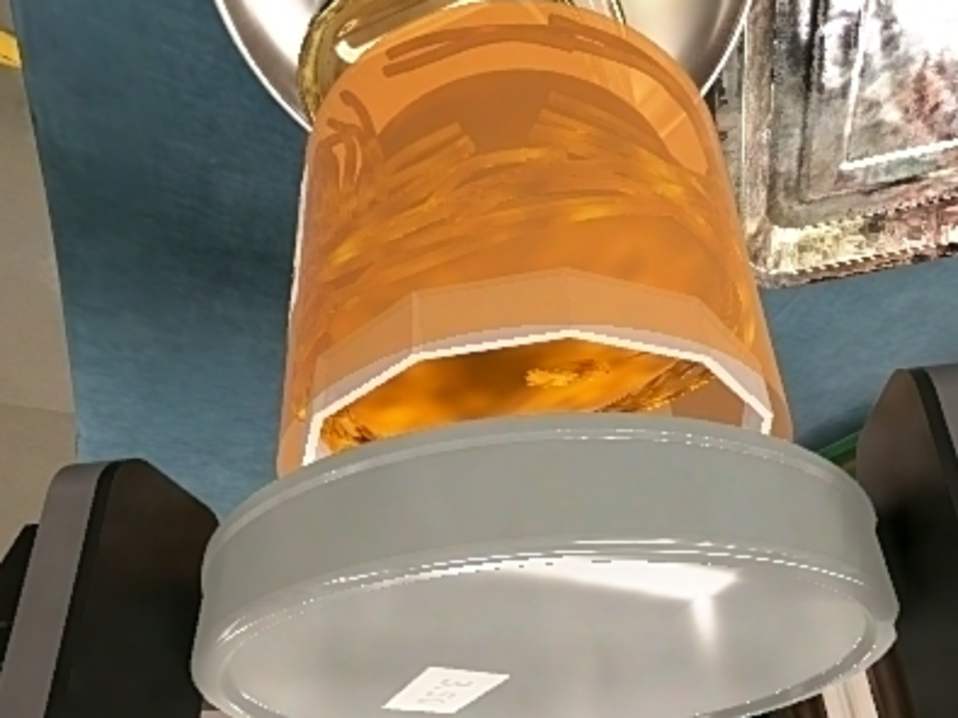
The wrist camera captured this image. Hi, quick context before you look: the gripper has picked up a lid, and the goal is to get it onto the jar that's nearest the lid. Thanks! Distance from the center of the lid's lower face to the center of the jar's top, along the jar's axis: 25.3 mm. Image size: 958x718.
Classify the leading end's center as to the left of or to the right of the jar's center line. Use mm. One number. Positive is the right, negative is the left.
0
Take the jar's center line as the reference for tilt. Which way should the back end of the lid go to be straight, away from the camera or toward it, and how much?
Away from the camera, 1.8 degrees.
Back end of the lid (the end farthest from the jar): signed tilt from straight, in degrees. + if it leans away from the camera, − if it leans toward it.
-1.8°
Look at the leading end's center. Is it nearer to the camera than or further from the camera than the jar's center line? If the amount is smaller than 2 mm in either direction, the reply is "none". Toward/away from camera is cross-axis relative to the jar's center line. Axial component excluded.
Nearer
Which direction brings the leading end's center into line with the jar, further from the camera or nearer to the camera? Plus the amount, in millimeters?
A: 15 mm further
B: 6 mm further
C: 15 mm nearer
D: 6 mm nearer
A
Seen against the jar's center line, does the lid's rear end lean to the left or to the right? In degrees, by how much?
Left, 0.9 deg
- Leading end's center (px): (548, 591)
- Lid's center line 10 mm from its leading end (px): (553, 664)
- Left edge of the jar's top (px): (309, 499)
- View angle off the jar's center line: 62.0 deg
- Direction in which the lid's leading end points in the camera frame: [-0.08, -0.87, 0.49]
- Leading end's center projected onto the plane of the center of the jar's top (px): (534, 432)
